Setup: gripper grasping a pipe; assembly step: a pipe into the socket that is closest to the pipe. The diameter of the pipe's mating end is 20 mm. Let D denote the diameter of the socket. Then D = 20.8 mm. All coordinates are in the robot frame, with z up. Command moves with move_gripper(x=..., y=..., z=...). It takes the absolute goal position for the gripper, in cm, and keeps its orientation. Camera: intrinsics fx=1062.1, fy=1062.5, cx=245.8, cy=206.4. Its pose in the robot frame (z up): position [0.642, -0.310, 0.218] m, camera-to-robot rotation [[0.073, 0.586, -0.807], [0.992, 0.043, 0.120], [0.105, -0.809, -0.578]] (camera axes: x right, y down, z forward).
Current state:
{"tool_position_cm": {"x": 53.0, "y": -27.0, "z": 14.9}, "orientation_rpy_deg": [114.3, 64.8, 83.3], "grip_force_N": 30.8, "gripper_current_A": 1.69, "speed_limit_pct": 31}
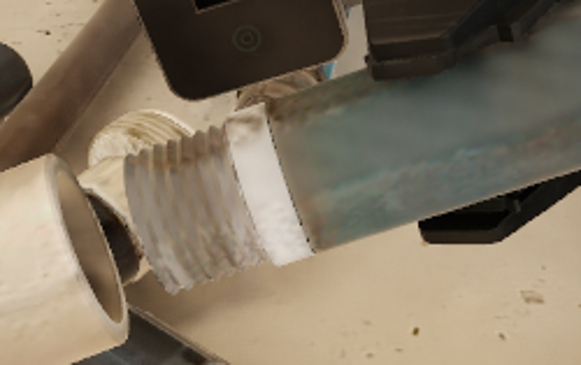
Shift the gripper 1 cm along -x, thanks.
move_gripper(x=52.0, y=-27.0, z=14.9)
